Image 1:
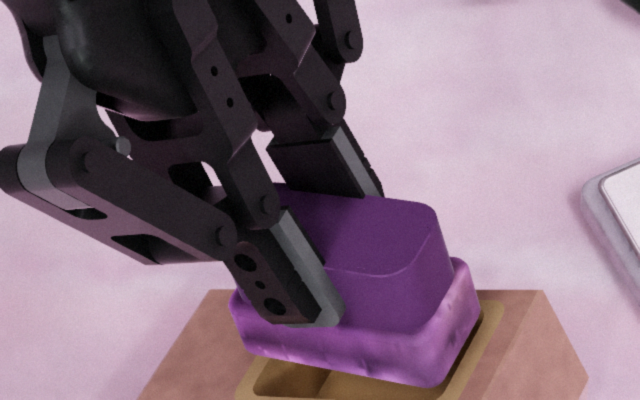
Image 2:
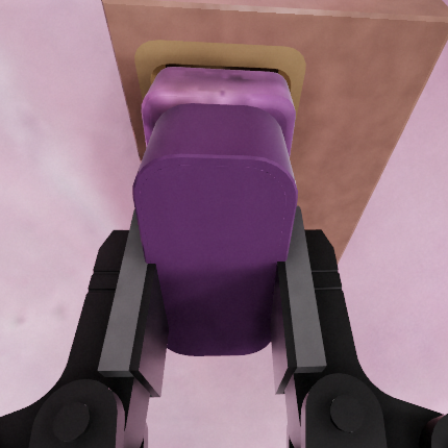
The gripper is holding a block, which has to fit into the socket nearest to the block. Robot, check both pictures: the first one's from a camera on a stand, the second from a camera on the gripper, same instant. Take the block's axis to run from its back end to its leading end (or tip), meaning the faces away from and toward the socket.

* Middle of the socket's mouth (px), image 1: (366, 352)
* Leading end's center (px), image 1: (362, 331)
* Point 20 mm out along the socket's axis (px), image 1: (335, 302)
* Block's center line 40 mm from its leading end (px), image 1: (324, 228)
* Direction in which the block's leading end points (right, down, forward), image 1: [0.26, 0.73, 0.64]
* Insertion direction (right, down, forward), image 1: [0.43, 0.73, 0.52]
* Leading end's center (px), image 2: (222, 178)
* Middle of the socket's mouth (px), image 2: (221, 166)
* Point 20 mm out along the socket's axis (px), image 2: (221, 214)
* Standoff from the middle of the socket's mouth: 8.8 mm
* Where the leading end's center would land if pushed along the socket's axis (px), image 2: (222, 158)
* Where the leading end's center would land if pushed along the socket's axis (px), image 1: (375, 353)
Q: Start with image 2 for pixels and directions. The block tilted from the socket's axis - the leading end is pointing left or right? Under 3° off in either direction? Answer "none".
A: none
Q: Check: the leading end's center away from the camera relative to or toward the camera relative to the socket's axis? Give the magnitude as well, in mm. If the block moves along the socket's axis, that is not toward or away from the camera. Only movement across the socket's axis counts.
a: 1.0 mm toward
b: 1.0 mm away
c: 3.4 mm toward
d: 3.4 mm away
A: c
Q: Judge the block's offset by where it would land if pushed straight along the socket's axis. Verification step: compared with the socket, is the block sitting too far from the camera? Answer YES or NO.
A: NO
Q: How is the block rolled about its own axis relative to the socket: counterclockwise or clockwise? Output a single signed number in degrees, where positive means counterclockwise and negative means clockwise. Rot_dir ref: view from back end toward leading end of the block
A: 0
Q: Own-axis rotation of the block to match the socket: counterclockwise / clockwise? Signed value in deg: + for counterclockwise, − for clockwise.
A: 0
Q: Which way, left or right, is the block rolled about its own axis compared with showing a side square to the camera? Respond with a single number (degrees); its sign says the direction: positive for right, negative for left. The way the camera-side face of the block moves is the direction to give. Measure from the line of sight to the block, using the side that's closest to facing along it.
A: -1
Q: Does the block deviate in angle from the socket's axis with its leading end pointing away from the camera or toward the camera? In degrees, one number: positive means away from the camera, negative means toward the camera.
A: 12
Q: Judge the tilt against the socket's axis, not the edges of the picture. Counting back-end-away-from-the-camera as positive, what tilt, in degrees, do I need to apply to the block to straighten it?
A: 12 degrees
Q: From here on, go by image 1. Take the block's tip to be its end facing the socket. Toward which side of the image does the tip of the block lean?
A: Left
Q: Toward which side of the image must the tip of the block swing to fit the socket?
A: Right
